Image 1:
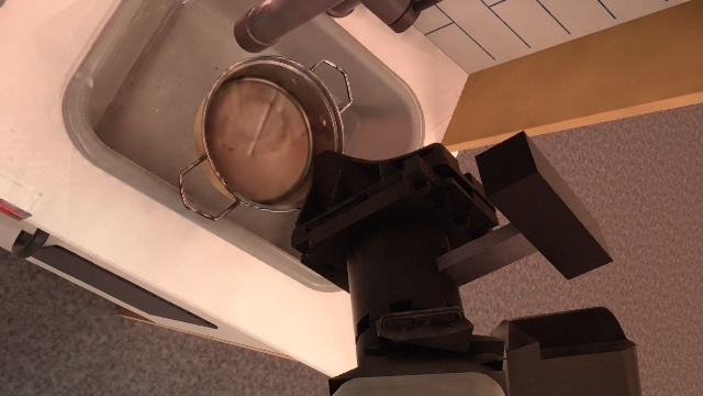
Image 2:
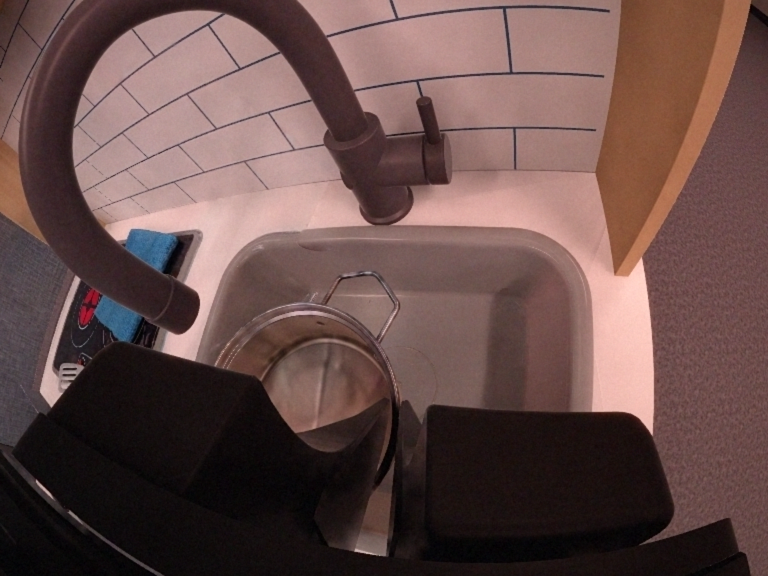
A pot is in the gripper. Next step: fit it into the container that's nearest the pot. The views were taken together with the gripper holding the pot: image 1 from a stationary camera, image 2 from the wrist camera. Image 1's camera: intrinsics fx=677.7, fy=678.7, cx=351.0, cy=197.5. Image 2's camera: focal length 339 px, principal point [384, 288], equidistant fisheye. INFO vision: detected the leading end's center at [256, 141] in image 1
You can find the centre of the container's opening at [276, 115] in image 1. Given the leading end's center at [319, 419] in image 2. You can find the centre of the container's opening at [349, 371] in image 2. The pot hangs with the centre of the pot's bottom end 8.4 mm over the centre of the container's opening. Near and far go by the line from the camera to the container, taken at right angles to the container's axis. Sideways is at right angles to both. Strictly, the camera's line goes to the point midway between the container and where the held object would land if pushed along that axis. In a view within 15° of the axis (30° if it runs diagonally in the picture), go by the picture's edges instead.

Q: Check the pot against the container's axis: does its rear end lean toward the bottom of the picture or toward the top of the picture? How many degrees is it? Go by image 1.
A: 0°
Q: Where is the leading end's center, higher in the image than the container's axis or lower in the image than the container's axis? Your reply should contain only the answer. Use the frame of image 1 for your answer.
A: Lower
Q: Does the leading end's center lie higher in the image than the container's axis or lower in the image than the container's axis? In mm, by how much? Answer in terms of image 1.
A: Lower, 11.7 mm
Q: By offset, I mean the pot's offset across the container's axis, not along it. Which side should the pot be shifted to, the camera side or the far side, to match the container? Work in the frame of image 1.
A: The far side, 26.0 mm.
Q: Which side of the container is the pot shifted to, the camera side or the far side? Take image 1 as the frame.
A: The camera side, 26.0 mm.
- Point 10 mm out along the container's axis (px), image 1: [282, 112]
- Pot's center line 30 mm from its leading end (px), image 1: [276, 133]
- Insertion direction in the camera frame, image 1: [-0.55, 0.08, 0.83]
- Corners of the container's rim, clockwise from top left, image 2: [241, 242], [569, 238], [548, 563], [180, 457]
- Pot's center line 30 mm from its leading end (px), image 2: [286, 412]
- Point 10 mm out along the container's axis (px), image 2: [341, 367]
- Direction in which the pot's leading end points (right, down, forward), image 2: [0.30, 0.42, 0.85]
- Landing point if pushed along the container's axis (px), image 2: [327, 420]
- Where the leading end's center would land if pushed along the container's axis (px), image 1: [250, 143]
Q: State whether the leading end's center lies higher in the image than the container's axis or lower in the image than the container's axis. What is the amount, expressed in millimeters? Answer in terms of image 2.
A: Lower, 28.3 mm
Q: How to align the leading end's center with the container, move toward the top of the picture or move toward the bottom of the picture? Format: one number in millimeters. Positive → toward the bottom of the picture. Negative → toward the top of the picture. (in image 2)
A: -28.3
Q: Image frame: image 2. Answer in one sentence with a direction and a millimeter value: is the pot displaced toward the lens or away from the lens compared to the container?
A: It is displaced 3.6 mm away from the lens.
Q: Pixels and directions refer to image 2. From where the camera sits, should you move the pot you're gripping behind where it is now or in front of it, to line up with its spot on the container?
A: In front
